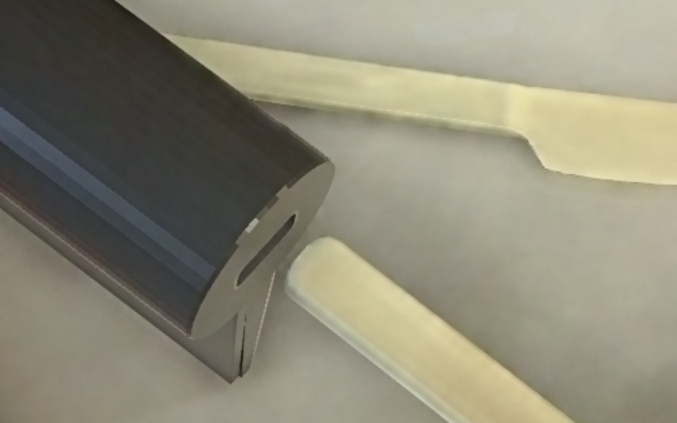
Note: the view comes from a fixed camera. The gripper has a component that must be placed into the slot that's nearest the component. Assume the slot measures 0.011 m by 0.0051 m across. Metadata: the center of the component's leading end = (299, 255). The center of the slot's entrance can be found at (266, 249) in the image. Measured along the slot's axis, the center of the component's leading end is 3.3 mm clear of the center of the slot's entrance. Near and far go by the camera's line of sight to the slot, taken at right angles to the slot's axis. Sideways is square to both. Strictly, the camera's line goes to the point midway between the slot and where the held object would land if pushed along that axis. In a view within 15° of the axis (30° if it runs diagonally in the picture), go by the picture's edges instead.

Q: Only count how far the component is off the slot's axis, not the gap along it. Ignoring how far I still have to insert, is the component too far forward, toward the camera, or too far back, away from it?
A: It's too far back.
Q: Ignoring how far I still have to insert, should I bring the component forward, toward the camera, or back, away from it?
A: I should bring it forward.
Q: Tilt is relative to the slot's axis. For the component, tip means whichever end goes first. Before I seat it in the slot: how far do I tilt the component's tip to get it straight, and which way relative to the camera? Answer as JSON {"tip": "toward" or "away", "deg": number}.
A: {"tip": "away", "deg": 6}
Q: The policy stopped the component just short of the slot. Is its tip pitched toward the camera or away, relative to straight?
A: Its tip is pitched toward the camera.
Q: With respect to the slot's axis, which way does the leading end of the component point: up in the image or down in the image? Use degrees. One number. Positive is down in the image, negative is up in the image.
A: -1
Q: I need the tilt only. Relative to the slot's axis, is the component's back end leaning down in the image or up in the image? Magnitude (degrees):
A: down, 1°
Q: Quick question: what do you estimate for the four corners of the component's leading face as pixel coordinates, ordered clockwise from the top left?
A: (323, 226), (318, 235), (274, 286), (279, 277)
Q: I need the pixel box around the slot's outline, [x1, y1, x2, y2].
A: [236, 210, 296, 289]
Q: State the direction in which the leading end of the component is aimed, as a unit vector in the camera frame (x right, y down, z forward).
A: [-0.79, -0.61, 0.02]
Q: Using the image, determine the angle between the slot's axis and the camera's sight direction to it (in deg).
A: 78°
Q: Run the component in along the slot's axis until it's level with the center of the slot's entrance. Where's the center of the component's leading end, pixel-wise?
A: (279, 240)
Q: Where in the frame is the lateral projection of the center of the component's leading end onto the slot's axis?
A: (287, 265)
